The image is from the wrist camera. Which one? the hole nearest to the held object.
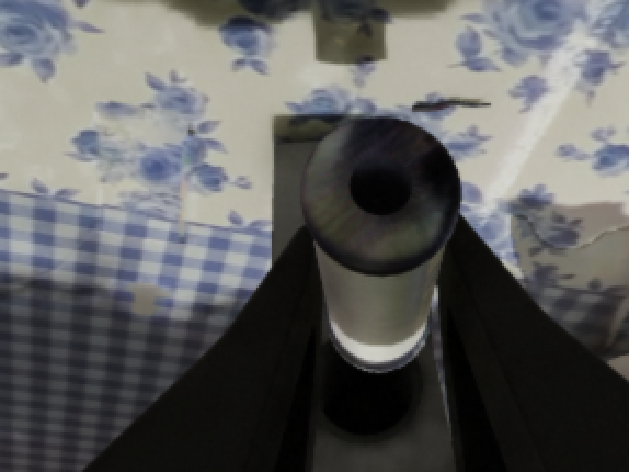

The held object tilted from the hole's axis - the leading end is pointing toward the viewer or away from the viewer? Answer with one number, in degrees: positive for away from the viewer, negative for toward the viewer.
17
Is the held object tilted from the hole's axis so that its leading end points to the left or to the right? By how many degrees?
0 degrees
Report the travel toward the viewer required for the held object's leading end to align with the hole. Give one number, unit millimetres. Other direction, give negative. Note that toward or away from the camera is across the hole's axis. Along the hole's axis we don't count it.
0.6
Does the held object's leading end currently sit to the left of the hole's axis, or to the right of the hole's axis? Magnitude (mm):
right, 3.0 mm
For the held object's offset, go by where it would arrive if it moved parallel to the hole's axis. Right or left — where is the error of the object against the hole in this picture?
Right
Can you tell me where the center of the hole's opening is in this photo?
[365, 381]
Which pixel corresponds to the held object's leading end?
[378, 314]
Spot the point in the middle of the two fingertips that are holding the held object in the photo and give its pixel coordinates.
[379, 245]
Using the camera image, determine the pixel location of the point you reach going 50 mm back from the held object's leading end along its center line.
[380, 213]
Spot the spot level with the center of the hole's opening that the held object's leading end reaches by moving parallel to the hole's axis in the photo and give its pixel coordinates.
[378, 378]
